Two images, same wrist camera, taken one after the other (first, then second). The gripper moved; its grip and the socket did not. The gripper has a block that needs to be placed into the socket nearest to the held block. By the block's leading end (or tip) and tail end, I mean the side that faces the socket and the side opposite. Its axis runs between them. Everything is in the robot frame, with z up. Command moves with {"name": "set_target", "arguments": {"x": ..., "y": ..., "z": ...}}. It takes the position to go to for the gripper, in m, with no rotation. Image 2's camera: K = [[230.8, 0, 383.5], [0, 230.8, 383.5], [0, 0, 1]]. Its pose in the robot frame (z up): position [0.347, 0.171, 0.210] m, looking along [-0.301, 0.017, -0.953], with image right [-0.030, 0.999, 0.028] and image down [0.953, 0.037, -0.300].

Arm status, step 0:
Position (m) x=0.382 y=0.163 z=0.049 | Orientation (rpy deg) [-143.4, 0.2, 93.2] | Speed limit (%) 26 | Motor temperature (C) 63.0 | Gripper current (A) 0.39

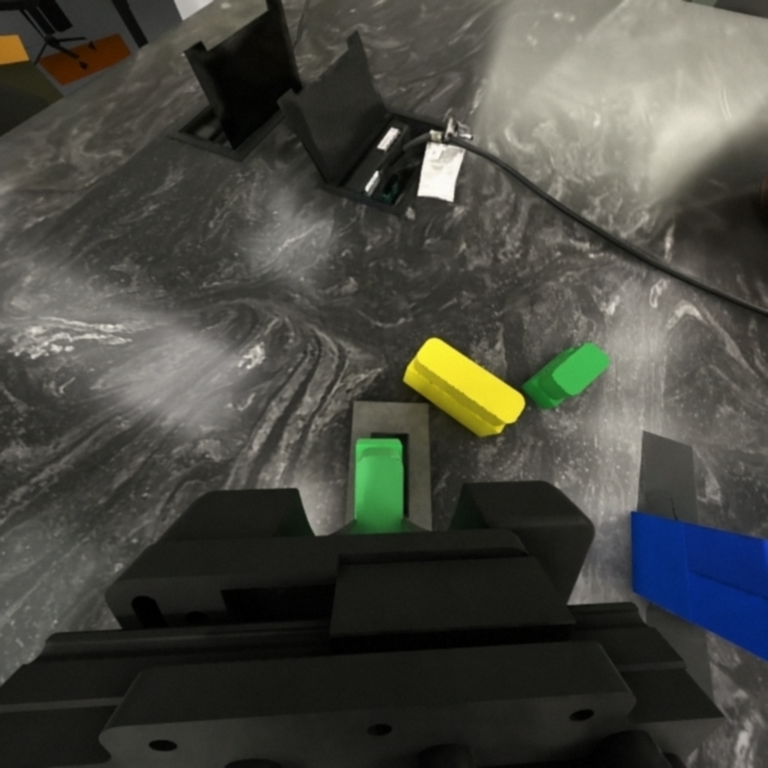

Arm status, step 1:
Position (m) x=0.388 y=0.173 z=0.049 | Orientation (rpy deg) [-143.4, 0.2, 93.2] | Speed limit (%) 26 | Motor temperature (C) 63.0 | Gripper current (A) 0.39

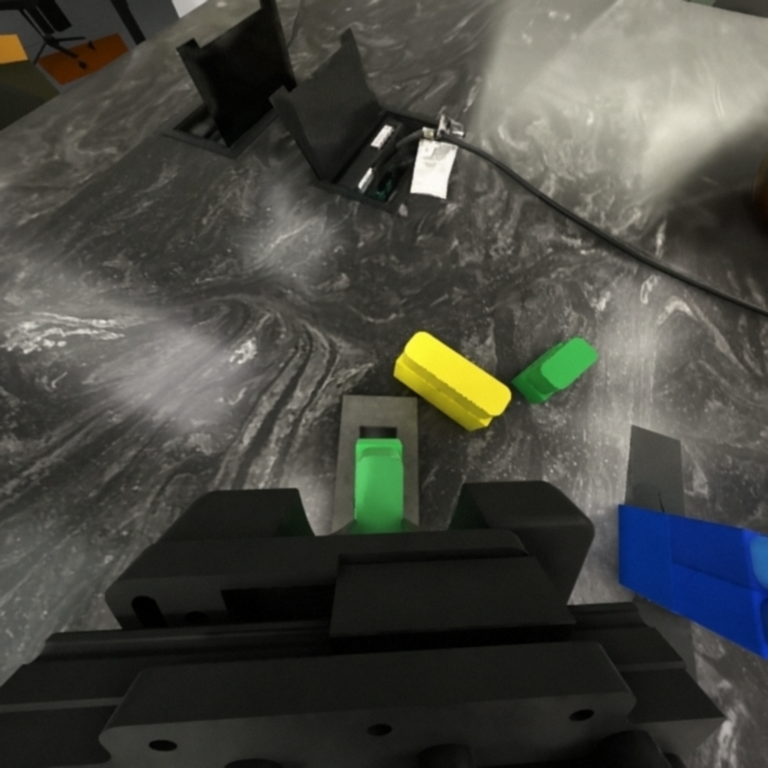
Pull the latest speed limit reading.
26%

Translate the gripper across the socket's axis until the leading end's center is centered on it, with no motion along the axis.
{"name": "set_target", "arguments": {"x": 0.378, "y": 0.172, "z": 0.049}}

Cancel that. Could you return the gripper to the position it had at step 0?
{"name": "set_target", "arguments": {"x": 0.382, "y": 0.163, "z": 0.049}}

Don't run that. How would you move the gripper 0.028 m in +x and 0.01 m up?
{"name": "set_target", "arguments": {"x": 0.416, "y": 0.173, "z": 0.059}}
